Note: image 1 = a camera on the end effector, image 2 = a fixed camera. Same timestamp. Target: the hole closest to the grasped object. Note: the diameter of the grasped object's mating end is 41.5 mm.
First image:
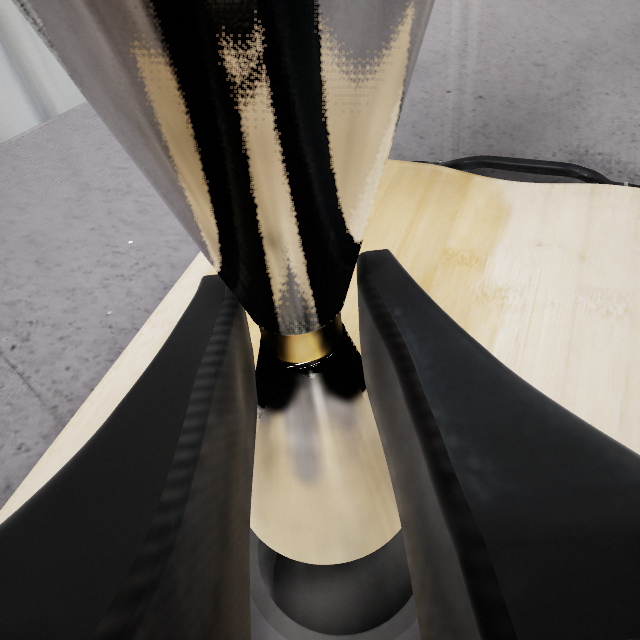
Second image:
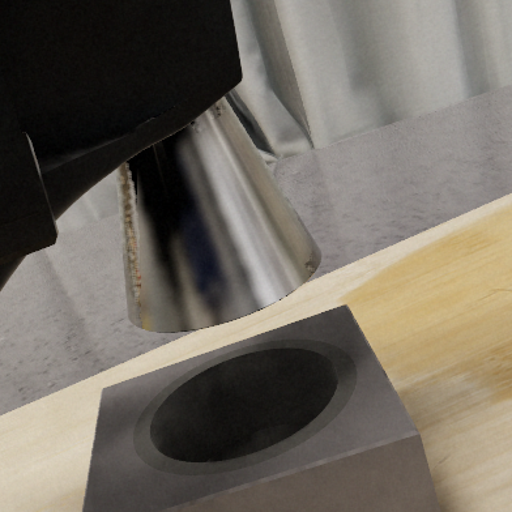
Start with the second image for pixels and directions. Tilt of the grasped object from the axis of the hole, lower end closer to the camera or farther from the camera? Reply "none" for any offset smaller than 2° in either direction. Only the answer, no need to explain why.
none
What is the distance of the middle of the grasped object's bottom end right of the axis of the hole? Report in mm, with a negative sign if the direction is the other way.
5
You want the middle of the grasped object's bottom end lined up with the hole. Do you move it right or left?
Left
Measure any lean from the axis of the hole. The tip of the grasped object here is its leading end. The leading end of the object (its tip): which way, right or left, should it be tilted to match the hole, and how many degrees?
Right, 1.9°
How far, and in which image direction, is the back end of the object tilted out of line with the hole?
1.9° to the right
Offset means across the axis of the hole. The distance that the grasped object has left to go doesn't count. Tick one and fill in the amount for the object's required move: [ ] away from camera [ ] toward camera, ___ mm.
Toward camera, 3 mm
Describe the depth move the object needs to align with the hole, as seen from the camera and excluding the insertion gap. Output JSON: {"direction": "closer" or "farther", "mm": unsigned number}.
{"direction": "closer", "mm": 3}
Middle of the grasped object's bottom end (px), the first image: (327, 473)
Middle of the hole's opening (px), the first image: (340, 542)
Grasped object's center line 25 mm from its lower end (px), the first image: (316, 410)
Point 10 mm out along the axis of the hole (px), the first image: (336, 526)
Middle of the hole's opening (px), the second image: (241, 400)
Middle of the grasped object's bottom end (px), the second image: (222, 282)
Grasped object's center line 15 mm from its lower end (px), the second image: (200, 214)
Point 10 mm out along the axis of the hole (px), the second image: (226, 361)
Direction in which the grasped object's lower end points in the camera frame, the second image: [0.32, 0.83, 0.46]
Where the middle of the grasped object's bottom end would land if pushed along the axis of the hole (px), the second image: (260, 385)
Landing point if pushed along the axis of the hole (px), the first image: (338, 518)
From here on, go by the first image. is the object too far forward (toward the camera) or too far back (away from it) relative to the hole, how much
too far back, 6 mm
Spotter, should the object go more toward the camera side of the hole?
Yes
